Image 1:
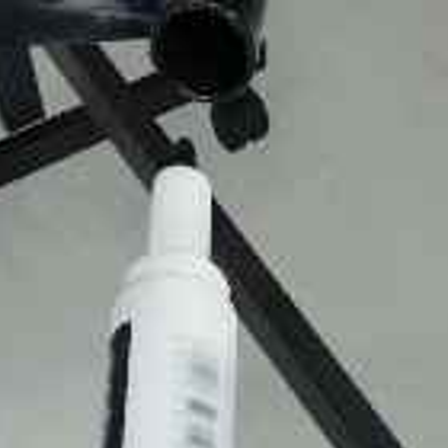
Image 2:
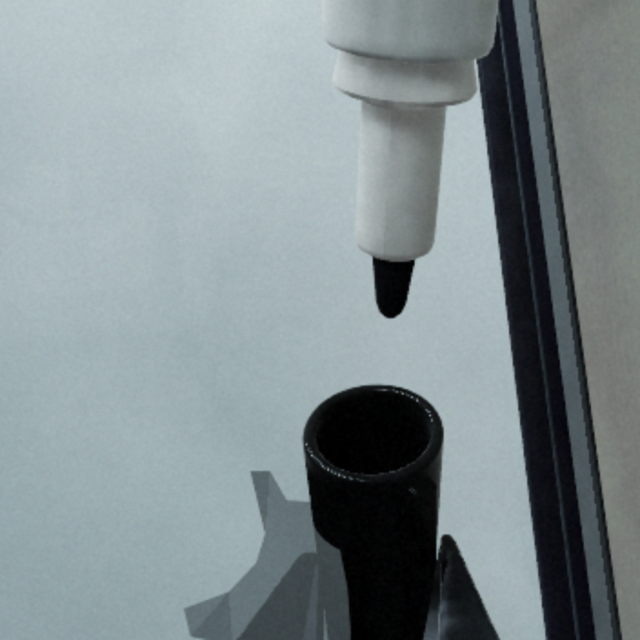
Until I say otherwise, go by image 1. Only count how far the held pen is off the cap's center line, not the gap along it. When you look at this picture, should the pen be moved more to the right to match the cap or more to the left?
left
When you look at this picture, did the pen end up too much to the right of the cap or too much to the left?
right
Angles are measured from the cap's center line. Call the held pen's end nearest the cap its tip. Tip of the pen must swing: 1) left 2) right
2
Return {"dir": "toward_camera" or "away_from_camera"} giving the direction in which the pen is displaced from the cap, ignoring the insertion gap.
{"dir": "away_from_camera"}
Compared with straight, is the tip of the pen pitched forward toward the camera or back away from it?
The tip is pitched forward toward the camera.
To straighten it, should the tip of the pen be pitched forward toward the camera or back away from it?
The tip should be pitched back away from the camera.
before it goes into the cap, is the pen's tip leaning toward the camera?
yes
